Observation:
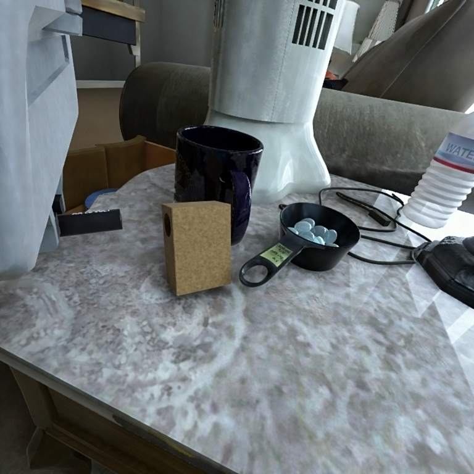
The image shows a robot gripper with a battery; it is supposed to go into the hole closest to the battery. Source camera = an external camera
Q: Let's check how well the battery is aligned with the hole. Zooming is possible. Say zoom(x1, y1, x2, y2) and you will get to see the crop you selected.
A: zoom(30, 120, 220, 310)
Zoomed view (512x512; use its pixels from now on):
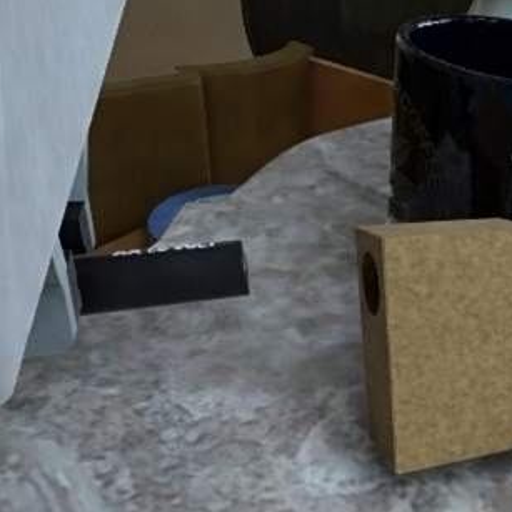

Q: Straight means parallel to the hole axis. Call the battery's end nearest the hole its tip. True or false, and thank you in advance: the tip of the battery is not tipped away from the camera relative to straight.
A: True

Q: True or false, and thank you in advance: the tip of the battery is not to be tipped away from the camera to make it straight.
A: False

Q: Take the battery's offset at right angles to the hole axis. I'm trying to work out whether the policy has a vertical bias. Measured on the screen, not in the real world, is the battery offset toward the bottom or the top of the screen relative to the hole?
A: Top

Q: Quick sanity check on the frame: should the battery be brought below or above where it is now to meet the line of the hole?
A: Below

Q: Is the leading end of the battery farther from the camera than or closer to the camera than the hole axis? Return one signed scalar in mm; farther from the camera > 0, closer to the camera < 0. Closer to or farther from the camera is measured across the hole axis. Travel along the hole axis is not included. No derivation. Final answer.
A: 1.5

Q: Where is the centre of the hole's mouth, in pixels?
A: (370,283)

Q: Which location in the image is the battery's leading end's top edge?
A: (243,239)

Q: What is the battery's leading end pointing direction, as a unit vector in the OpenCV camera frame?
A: [0.92, -0.14, 0.36]

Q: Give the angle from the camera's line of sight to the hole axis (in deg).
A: 76.6 degrees

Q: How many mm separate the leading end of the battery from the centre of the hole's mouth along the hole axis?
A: 29.6 mm

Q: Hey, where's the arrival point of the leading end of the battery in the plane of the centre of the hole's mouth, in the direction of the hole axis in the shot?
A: (366,258)

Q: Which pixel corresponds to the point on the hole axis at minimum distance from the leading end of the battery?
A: (251,294)
